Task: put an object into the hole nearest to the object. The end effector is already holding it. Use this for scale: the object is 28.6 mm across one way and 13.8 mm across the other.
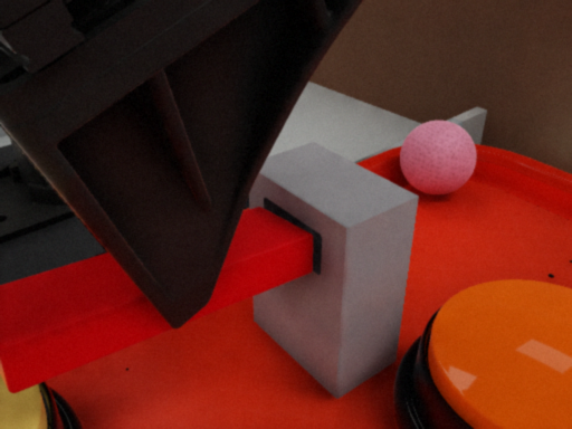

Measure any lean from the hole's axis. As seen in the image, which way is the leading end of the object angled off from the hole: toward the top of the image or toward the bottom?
bottom
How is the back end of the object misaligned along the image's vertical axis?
Tilted up
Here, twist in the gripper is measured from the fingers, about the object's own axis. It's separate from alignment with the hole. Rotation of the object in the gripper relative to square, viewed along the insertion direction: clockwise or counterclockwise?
Counterclockwise
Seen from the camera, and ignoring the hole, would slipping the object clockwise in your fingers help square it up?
Yes
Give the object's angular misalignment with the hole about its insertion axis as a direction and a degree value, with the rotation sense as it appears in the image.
anticlockwise 6 deg
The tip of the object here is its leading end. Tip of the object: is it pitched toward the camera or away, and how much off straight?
Away, 3°
